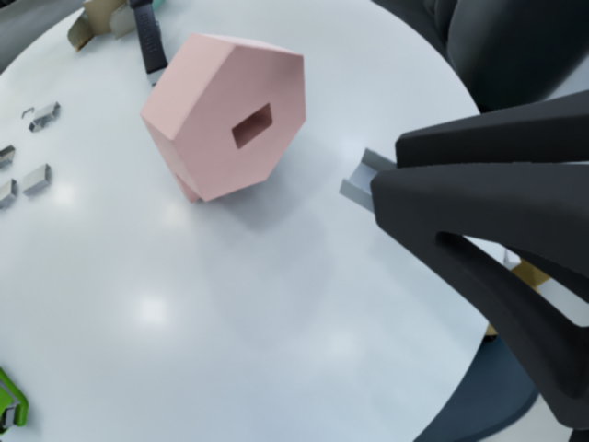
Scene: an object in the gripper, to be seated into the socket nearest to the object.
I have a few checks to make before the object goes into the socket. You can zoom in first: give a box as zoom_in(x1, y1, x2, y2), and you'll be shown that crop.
zoom_in(210, 60, 410, 260)
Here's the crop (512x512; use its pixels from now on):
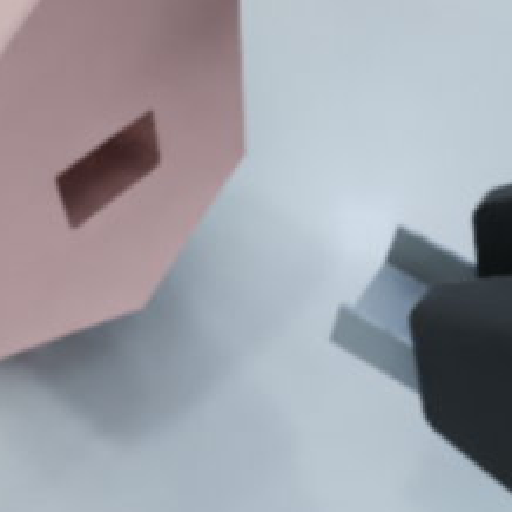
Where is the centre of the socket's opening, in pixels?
(111, 169)
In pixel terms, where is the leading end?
(364, 281)
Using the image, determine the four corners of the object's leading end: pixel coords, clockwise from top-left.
(399, 222), (385, 262), (327, 344), (339, 305)
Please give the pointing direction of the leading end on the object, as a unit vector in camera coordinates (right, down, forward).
[-0.83, -0.51, 0.23]
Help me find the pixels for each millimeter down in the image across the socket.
8.2
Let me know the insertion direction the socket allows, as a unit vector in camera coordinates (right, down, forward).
[-0.74, -0.57, 0.36]
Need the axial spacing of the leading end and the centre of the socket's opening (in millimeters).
35.7
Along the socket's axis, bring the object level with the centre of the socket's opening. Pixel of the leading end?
(108, 131)
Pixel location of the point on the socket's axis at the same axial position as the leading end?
(354, 322)
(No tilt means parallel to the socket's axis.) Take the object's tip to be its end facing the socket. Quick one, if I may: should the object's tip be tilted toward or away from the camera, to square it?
Away
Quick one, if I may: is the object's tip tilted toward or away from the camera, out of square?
Toward
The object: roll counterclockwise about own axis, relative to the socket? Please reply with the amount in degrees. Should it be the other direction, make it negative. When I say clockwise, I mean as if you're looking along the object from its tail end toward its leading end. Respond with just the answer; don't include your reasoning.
-3
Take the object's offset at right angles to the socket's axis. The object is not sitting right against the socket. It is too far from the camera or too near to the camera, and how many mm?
Too near to the camera, by 4.2 mm.
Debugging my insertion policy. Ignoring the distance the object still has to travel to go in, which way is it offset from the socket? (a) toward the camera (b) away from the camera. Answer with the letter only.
a
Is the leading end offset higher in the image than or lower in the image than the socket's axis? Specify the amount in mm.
3.9 mm higher
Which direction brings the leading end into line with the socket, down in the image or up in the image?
down
